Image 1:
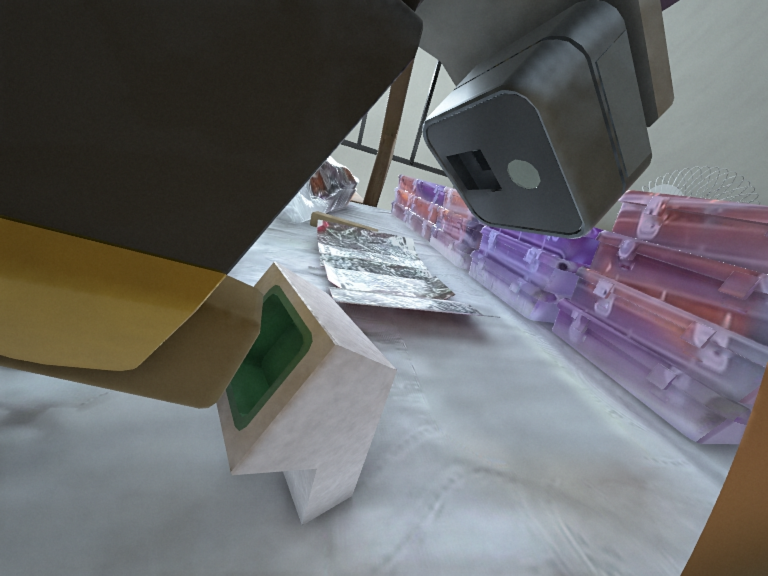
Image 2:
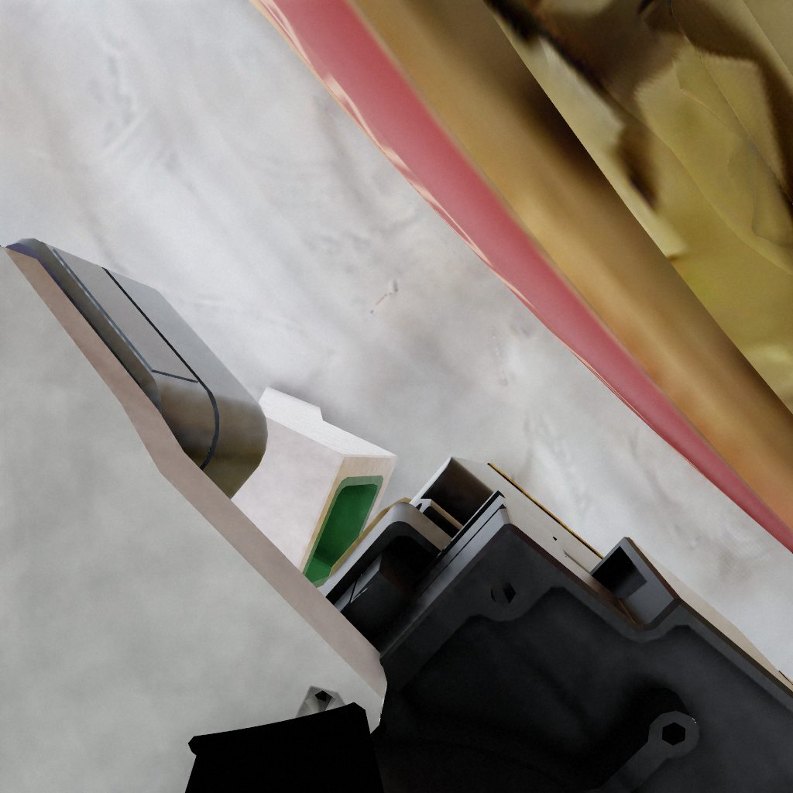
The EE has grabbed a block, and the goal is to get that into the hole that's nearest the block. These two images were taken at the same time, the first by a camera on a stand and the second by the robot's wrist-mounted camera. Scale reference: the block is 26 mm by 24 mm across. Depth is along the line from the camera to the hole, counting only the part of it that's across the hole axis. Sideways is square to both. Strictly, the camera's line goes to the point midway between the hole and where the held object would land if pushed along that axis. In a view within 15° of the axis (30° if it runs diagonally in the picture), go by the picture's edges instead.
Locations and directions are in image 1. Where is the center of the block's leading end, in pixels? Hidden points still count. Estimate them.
[243, 344]
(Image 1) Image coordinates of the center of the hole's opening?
[259, 348]
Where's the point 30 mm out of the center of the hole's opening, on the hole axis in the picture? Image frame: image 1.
[136, 309]
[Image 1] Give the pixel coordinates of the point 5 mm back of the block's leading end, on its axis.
[224, 337]
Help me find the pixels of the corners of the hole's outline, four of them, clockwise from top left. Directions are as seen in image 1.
[273, 290], [306, 342], [241, 422], [222, 352]
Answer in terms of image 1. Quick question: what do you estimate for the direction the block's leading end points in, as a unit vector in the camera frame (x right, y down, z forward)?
[0.76, 0.44, 0.47]
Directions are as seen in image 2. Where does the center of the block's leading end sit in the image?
[366, 532]
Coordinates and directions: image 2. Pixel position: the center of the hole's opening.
[342, 531]
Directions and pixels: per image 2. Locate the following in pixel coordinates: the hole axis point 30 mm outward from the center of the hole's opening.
[438, 583]
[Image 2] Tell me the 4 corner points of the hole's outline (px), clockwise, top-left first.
[341, 486], [379, 483], [343, 570], [300, 587]
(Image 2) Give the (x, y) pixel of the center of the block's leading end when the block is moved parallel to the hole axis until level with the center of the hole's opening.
[345, 520]
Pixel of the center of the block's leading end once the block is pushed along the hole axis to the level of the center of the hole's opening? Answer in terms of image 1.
[266, 351]
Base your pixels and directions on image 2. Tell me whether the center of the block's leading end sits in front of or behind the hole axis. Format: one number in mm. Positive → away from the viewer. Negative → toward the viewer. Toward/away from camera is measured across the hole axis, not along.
-2.4
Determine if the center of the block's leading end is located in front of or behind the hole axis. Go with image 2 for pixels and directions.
In front
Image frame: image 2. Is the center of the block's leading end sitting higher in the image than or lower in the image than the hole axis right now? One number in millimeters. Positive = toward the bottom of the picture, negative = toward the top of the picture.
-2.9
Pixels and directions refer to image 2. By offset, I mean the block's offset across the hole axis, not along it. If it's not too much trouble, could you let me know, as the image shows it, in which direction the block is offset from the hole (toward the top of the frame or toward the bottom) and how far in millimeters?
Toward the top of the frame, 2.9 mm
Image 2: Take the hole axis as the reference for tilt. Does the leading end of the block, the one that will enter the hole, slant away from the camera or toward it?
toward
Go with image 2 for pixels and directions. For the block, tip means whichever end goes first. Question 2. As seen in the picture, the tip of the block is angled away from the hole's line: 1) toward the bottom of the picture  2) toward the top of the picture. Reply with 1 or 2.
2
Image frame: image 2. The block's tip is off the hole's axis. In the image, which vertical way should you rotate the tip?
Down
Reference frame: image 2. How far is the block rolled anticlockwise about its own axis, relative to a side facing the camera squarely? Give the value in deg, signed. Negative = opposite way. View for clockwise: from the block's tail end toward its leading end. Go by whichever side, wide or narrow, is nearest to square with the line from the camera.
19
